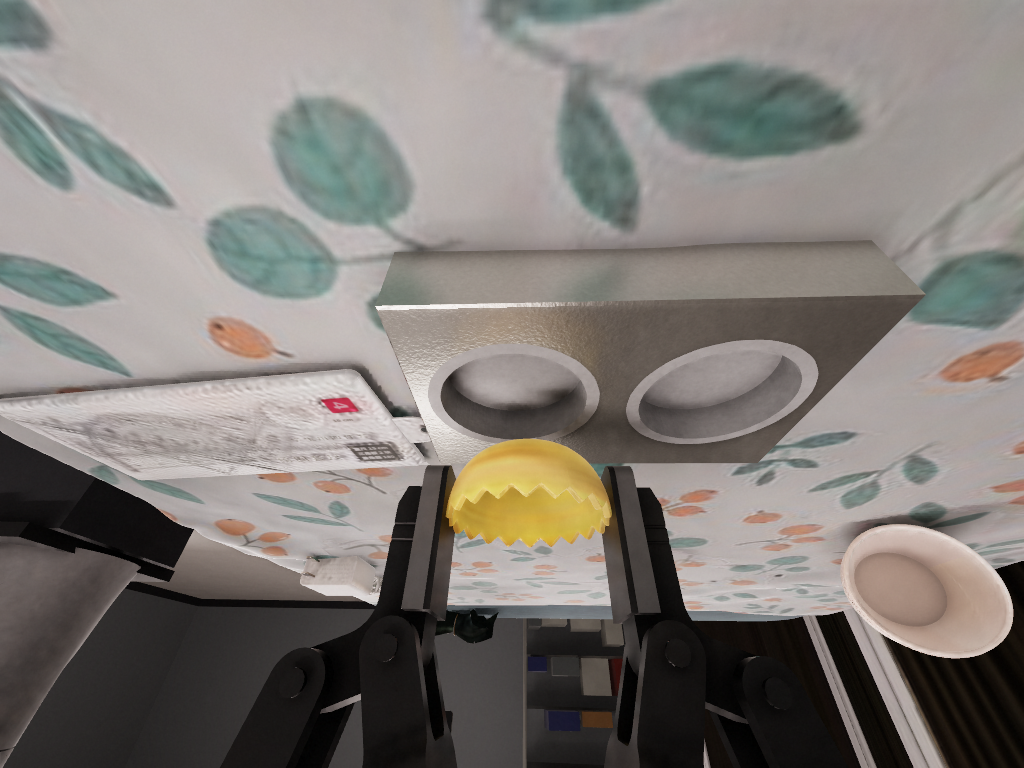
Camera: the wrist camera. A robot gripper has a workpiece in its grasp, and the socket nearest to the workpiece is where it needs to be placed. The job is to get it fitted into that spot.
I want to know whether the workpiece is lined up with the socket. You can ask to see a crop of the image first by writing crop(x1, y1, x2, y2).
crop(390, 310, 660, 580)
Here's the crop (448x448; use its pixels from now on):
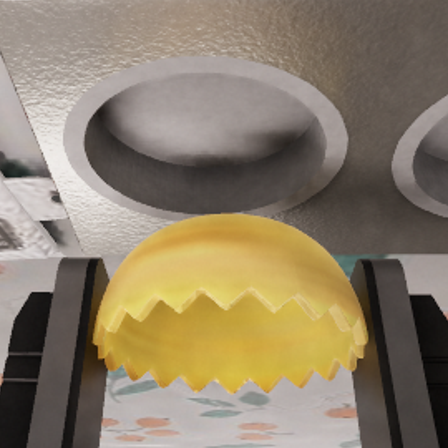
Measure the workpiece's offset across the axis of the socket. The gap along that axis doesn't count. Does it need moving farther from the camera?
No.
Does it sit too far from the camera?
Yes.
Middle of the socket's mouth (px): x=204, y=154
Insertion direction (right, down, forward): [0.02, -0.79, 0.62]
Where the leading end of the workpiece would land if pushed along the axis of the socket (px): x=227, y=178
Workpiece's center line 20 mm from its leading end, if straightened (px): x=229, y=348
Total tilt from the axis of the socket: 1°
